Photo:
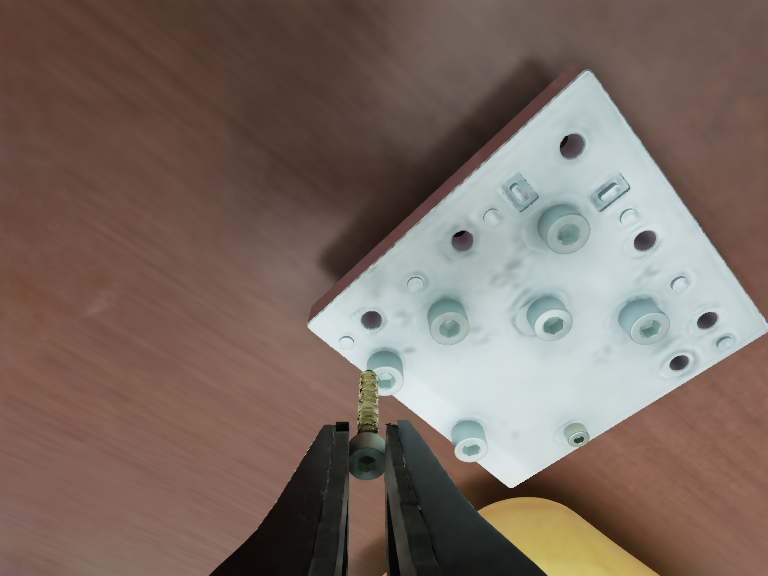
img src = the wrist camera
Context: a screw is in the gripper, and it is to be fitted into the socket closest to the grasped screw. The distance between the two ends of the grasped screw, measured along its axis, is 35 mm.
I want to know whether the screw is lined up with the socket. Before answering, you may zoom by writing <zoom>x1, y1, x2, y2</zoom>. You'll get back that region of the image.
<zoom>250, 290, 470, 510</zoom>
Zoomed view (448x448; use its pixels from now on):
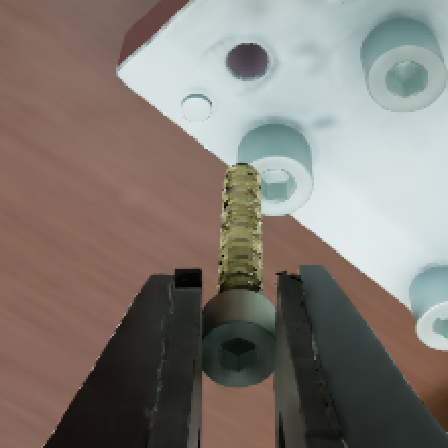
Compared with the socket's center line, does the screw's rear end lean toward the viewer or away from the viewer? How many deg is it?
Toward, 9 degrees
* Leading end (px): [242, 175]
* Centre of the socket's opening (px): [247, 61]
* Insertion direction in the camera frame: [-0.01, -0.46, 0.89]
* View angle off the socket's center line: 32 degrees
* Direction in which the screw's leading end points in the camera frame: [-0.02, -0.32, 0.95]
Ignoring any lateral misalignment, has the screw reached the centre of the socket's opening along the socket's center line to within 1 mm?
No
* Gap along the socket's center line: 29 mm
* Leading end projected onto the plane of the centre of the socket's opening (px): [245, 60]
